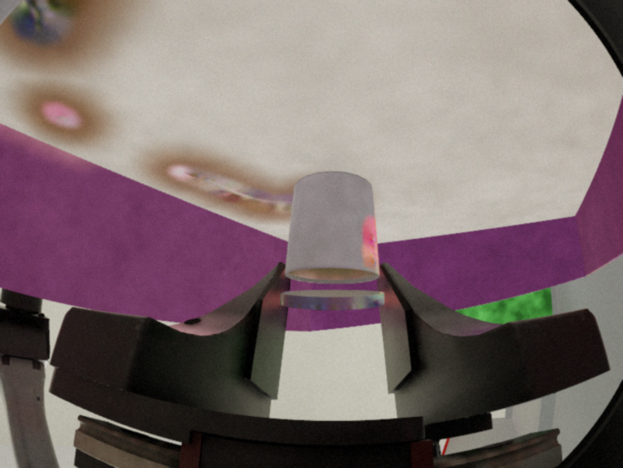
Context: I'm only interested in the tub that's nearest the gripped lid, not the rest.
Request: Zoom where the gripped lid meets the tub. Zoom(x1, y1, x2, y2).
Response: zoom(250, 230, 420, 400)
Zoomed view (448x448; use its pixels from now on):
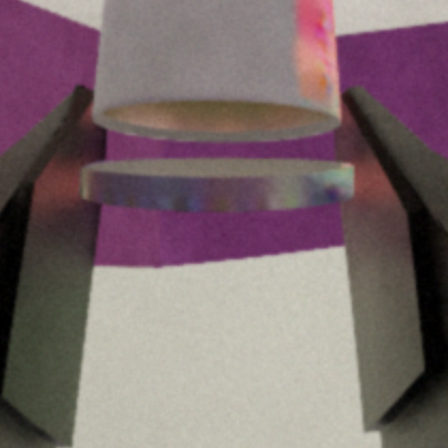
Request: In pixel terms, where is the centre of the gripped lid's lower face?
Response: (216, 166)
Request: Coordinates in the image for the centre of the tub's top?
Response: (216, 124)
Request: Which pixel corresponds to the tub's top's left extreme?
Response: (136, 122)
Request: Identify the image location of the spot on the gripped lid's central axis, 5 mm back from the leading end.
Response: (216, 194)
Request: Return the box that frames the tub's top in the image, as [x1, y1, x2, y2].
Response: [136, 109, 296, 136]
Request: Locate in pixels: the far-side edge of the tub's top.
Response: (216, 136)
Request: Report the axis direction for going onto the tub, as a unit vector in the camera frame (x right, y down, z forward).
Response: [0.03, -0.95, 0.31]
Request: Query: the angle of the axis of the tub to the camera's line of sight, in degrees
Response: 80.4
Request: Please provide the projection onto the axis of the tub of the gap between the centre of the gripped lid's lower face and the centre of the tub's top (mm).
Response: 7
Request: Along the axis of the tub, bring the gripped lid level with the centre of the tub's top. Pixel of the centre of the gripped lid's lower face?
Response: (217, 124)
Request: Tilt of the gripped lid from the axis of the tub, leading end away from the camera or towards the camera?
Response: towards
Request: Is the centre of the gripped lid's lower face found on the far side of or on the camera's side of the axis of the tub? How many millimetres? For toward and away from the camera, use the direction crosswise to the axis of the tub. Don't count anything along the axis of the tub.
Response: Hard to tell from this view: somewhere between 6 mm to the camera's side and 4 mm to the far side. A closer look or another angle would help.
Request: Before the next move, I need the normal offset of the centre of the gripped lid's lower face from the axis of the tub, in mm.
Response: 0
